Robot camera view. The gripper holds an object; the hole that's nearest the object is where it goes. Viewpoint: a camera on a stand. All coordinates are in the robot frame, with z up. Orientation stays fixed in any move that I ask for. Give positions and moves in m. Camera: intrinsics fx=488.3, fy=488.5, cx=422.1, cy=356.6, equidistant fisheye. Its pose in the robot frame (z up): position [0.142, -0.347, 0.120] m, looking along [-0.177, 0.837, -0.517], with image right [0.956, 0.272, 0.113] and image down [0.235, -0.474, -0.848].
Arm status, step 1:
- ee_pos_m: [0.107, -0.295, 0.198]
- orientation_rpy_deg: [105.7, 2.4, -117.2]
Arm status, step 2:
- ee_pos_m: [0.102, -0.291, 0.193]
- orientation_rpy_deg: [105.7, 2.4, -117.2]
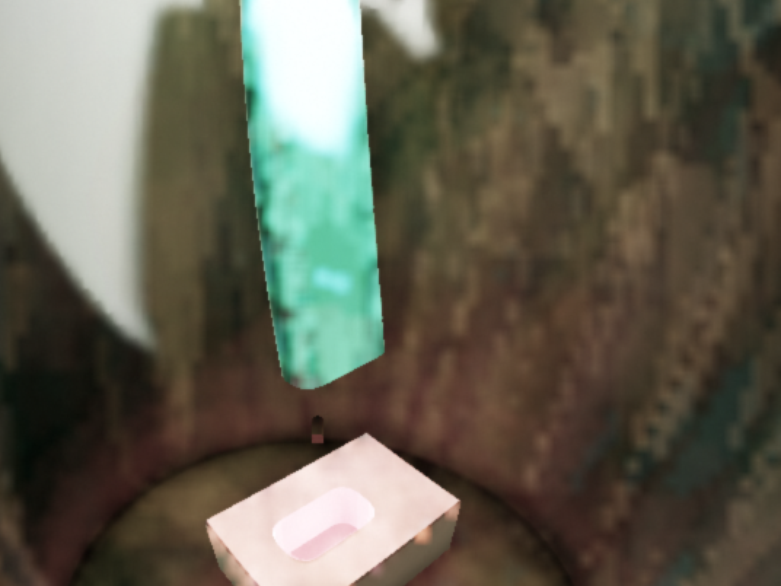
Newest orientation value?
[105.7, 2.4, -117.2]
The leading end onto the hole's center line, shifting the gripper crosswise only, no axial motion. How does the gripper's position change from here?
[0.001, -0.006, 0.000]
